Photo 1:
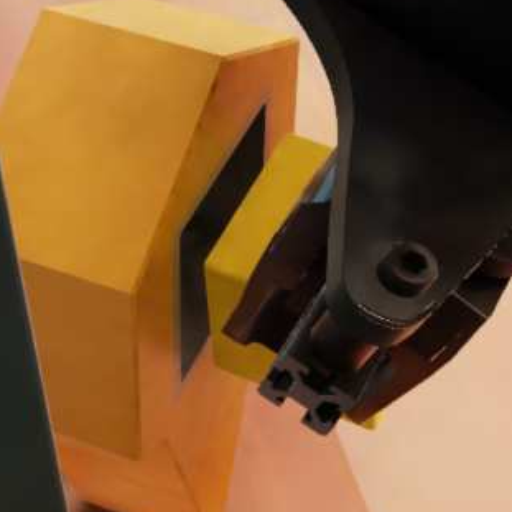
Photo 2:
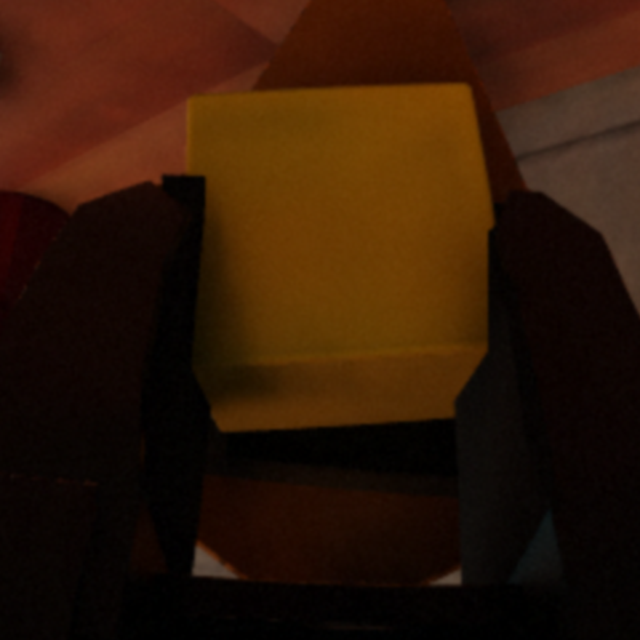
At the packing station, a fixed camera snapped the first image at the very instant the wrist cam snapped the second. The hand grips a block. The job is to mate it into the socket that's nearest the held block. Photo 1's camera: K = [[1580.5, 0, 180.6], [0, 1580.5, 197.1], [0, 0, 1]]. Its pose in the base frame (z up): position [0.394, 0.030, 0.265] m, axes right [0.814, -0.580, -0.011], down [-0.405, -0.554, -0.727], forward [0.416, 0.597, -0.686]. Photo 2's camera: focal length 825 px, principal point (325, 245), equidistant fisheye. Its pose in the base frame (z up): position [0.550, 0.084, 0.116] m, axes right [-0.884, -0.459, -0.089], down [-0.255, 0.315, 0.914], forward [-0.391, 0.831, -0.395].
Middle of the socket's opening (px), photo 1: (223, 242)
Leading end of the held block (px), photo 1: (248, 249)
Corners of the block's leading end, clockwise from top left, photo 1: (286, 129), (288, 237), (211, 367), (201, 264)
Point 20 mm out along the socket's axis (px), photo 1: (340, 278)
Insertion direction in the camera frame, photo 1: [-0.91, -0.27, 0.30]
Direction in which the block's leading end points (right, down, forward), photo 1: [-0.88, -0.33, 0.34]
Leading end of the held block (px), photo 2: (332, 314)
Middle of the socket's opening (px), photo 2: (347, 338)
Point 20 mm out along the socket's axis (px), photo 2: (342, 283)
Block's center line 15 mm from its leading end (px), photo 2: (336, 268)
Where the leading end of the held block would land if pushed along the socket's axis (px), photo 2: (333, 322)
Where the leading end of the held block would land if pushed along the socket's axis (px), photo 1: (228, 243)

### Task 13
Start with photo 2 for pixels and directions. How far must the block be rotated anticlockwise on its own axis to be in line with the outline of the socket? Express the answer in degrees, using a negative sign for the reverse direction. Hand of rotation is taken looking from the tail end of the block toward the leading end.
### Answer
-9.7

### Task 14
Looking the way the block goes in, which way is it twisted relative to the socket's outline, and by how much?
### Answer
Counterclockwise, 9.7°

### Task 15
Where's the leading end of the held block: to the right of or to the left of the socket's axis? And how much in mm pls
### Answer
Left, 1.5 mm

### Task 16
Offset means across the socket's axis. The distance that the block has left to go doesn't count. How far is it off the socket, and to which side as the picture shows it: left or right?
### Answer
1.5 mm to the left

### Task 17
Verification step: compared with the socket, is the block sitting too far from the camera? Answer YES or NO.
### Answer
YES

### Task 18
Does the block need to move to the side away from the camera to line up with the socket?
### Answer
No

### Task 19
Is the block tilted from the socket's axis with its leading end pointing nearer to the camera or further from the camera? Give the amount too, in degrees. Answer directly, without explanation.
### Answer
Nearer, 0.2°

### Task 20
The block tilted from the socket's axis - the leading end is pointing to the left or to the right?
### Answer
Left

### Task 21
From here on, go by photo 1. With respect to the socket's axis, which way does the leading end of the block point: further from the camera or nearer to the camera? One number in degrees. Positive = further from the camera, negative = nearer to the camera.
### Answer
+2.1
